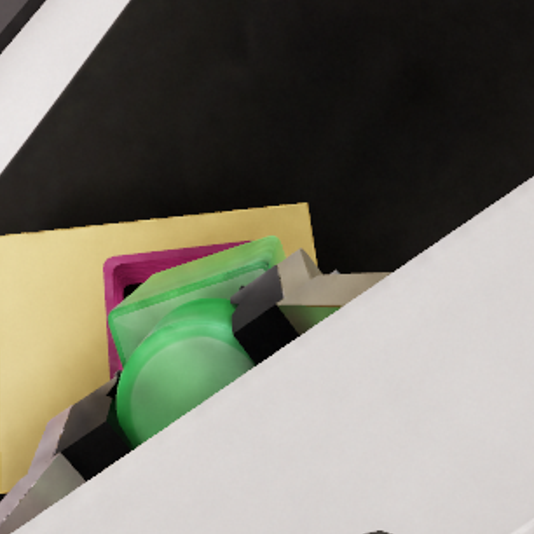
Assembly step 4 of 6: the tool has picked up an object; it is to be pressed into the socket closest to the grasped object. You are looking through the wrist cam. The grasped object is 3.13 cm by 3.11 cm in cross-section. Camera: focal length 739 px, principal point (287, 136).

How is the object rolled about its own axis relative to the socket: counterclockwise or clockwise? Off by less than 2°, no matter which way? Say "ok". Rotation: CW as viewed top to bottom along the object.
counterclockwise
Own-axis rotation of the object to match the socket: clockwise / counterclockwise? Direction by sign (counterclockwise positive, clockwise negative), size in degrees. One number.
-11
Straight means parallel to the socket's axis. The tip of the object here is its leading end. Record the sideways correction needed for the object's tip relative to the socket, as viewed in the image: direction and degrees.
Left, 9°
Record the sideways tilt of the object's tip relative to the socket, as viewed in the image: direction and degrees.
Right, 9°
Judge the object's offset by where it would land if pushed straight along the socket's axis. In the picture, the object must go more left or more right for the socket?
More left
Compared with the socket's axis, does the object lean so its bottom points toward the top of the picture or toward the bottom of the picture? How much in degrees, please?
19° up
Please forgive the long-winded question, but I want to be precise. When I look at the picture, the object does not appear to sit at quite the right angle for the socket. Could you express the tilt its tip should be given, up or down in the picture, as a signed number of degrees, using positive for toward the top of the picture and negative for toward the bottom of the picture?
-19°
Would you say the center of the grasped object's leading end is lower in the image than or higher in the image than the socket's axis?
higher
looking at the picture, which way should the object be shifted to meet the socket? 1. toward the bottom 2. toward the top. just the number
1
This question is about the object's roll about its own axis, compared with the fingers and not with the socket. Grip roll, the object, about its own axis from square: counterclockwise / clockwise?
clockwise
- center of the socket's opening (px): (191, 329)
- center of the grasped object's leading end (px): (234, 319)
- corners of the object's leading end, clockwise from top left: (148, 275), (278, 232), (322, 364), (191, 407)
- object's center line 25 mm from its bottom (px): (220, 351)
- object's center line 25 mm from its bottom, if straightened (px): (243, 306)
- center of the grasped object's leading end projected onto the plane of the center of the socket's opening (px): (232, 323)
